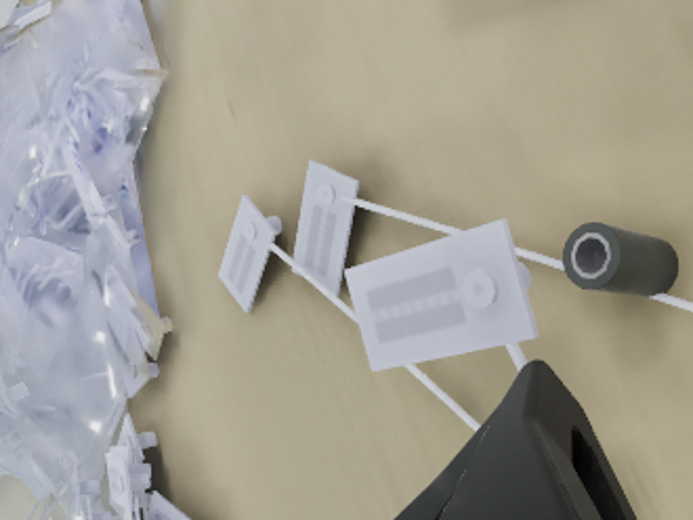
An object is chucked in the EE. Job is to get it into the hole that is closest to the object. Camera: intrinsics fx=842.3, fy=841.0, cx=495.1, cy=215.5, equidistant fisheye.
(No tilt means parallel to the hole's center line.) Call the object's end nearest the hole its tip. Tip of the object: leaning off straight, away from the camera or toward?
Away
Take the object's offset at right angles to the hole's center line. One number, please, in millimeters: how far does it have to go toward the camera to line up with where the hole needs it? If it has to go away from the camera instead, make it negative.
-4.1 mm
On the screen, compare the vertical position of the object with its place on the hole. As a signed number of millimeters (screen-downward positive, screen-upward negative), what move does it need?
-6.5 mm
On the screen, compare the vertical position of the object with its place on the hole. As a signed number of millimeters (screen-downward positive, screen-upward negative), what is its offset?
+6.5 mm
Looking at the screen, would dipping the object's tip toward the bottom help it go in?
Yes
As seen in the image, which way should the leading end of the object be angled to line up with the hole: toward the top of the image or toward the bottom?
bottom
